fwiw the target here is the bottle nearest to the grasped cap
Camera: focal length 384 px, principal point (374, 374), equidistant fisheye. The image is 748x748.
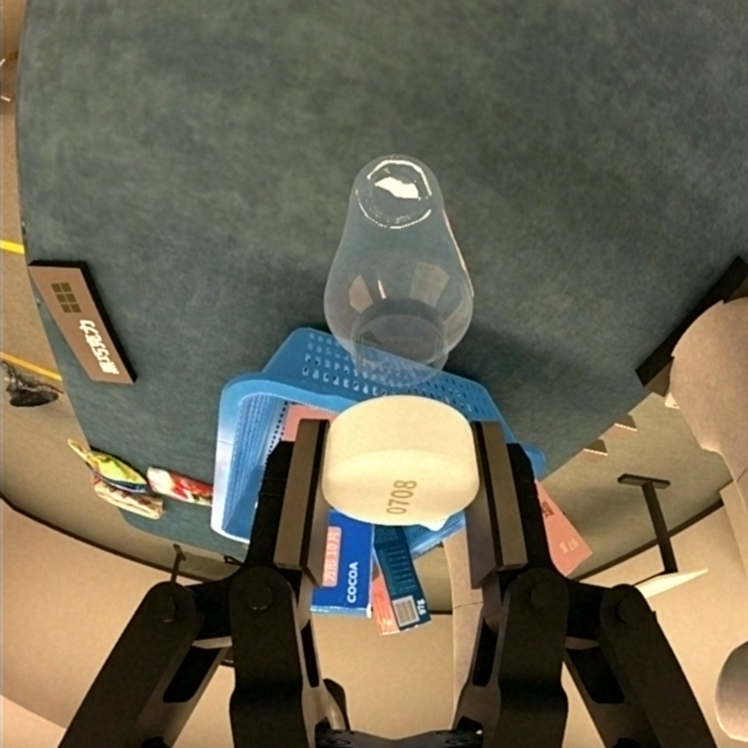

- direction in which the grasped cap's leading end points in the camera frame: [0.03, -0.72, 0.69]
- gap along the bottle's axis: 34.5 mm
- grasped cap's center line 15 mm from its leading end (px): (400, 492)
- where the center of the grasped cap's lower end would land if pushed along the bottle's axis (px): (399, 346)
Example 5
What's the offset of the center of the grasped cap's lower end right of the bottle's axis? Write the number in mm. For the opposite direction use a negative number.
-0.1
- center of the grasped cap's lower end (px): (399, 439)
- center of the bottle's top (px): (399, 369)
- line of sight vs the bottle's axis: 45.6 deg
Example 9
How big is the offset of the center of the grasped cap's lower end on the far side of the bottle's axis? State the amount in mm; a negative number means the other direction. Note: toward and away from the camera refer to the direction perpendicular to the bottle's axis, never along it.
-10.5
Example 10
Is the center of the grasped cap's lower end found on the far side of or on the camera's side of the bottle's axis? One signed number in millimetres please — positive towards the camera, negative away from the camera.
+10.5
